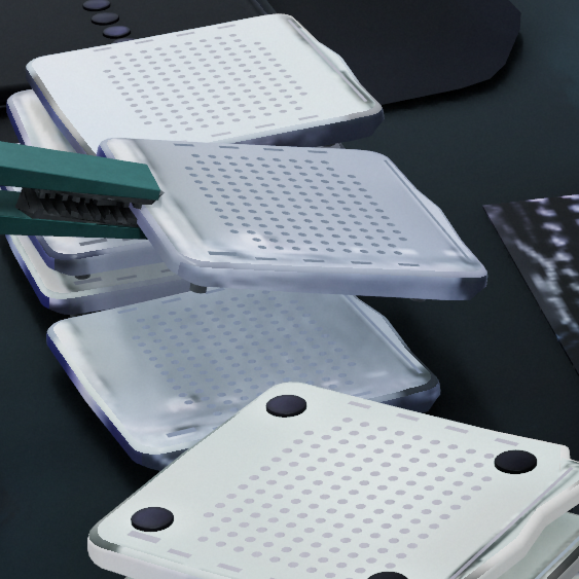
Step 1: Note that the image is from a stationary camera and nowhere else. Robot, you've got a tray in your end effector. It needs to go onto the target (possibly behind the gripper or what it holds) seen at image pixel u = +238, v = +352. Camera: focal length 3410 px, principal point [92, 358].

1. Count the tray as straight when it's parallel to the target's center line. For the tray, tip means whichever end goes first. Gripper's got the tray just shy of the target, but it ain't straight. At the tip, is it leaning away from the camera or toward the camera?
Toward
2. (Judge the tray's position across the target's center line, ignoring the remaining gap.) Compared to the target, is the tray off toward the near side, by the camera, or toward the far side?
Toward the near side, 6 mm.
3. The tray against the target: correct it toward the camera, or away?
away
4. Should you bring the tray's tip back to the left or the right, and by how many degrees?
The right, 13°
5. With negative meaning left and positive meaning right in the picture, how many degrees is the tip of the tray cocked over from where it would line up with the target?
-13°
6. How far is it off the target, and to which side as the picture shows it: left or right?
16 mm to the right
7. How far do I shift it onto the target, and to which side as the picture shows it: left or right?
16 mm to the left
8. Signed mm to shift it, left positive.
16 mm
